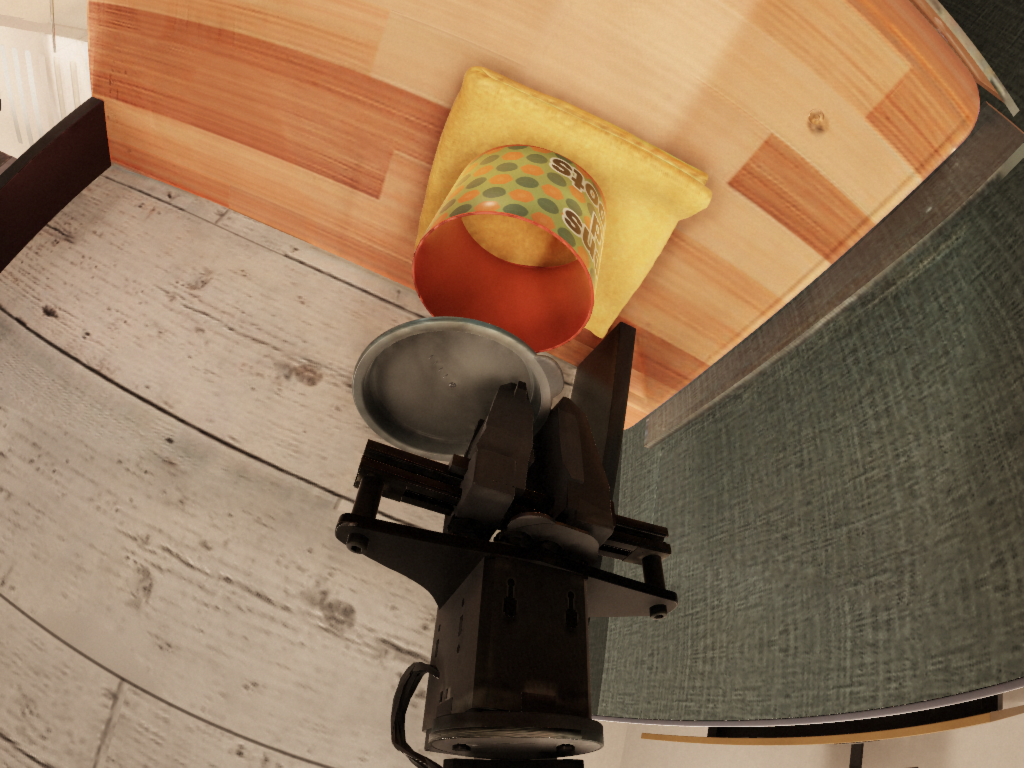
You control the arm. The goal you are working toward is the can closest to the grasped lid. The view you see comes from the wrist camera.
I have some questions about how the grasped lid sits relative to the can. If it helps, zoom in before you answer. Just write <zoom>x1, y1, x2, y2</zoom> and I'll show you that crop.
<zoom>330, 70, 720, 460</zoom>
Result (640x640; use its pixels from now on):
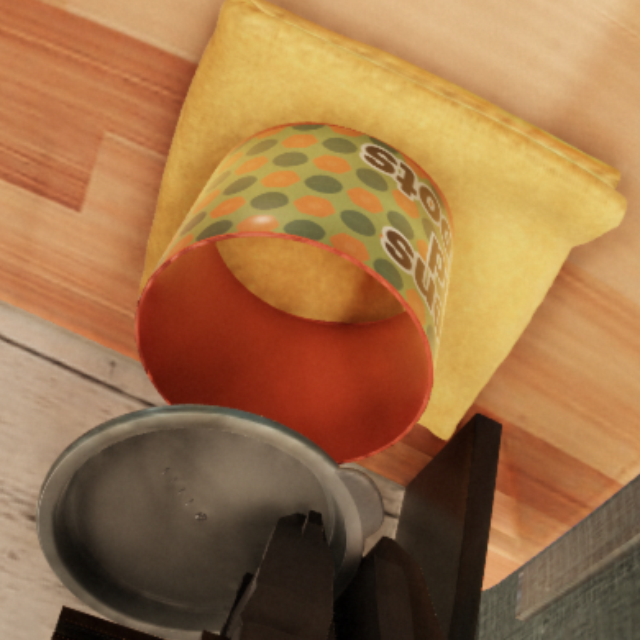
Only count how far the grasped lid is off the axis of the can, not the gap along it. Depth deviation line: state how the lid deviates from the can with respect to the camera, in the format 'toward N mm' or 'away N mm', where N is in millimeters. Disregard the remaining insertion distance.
away 21.6 mm
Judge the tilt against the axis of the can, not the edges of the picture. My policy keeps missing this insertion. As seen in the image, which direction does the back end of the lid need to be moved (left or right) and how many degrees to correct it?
Left, 11 degrees
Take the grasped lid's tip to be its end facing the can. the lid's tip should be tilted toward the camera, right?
yes
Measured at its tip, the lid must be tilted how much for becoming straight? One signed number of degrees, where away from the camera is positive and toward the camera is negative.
-12°
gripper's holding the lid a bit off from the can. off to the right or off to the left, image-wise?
to the left
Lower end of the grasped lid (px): (200, 520)
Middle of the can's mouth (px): (279, 362)
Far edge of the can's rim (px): (245, 451)
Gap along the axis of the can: 28.7 mm
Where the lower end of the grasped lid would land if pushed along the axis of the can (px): (237, 421)
